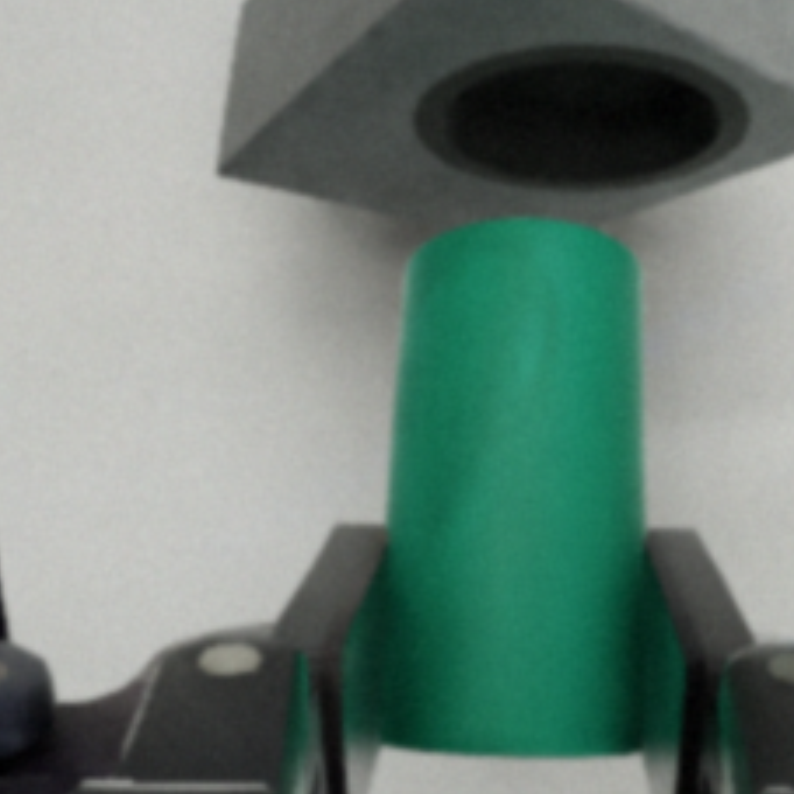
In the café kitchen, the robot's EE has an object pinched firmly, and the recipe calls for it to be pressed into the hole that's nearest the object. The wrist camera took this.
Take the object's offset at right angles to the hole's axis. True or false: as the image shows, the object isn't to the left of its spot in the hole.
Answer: False

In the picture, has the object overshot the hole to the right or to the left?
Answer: It has overshot to the left.

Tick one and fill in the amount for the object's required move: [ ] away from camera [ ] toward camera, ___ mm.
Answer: Toward camera, 5.5 mm

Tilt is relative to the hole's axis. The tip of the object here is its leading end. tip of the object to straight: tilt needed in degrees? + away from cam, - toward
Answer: -10.4°

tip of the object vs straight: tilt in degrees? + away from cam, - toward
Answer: +10.4°

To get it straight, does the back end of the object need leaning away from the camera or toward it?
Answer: Away from the camera
